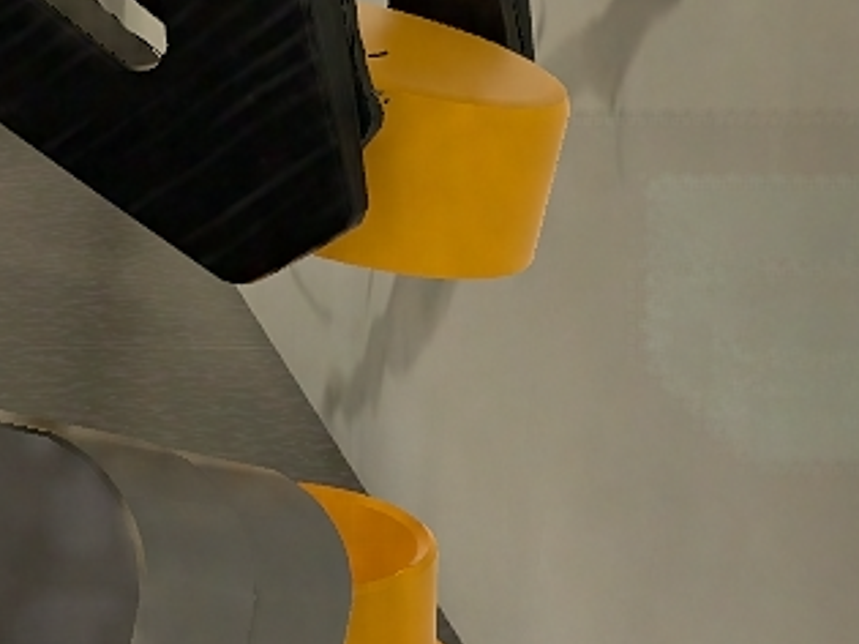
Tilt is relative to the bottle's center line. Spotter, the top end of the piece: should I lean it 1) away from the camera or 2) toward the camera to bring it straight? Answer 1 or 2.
1
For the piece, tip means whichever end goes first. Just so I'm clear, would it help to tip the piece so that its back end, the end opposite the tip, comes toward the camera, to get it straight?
No
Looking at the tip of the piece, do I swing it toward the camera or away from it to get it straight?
Toward
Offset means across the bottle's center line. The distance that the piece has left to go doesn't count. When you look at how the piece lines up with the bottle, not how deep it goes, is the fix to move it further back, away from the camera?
No
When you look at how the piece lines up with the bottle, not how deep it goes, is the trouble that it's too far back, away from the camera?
Yes
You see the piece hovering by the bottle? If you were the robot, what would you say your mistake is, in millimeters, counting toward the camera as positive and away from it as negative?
-15.3 mm
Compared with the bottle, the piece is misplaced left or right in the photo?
Right
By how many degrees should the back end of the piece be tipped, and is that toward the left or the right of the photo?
10°, toward the left.
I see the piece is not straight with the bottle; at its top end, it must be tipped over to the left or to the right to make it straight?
It must be tipped to the left.
